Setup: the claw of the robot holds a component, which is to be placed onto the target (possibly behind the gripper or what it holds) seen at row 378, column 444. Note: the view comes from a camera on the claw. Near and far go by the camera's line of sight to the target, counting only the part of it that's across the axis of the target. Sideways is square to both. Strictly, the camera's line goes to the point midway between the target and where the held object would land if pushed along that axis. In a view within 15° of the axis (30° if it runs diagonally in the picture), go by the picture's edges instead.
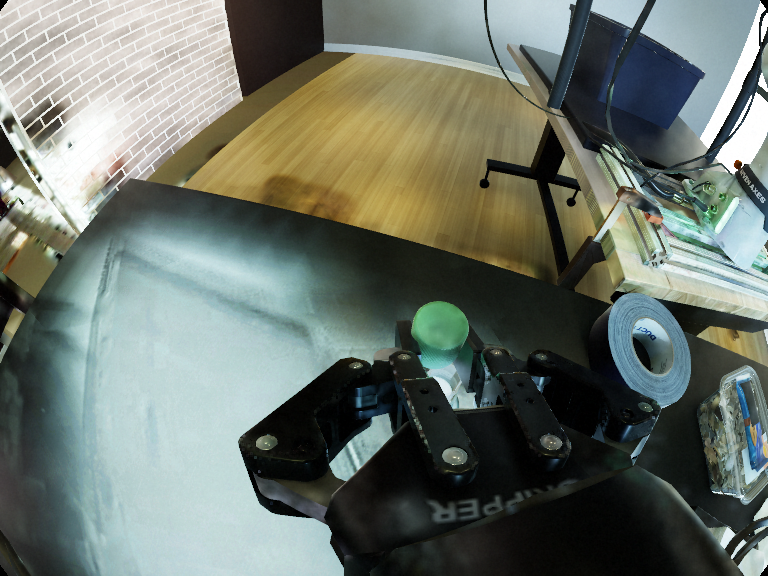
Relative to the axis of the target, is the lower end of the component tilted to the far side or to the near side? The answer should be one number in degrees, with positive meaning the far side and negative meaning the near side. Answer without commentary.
-2

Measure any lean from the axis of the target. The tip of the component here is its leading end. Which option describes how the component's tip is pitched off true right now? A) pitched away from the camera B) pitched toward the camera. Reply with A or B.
B

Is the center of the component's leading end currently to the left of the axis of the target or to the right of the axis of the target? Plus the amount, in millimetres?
13 mm left

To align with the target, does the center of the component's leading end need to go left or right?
Right

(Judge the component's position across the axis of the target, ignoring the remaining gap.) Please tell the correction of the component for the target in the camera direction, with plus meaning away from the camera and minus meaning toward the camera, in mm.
-5 mm

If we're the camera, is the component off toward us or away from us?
away from us

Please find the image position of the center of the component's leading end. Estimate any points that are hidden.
[433, 346]

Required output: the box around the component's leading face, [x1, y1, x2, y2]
[409, 324, 458, 369]

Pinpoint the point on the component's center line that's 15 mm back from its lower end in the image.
[439, 332]

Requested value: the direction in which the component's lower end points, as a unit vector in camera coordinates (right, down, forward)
[-0.03, 0.58, 0.81]

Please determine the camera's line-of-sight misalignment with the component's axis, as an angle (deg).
27

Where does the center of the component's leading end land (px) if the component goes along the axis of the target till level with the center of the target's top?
[427, 361]

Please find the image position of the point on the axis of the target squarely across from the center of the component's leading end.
[452, 365]
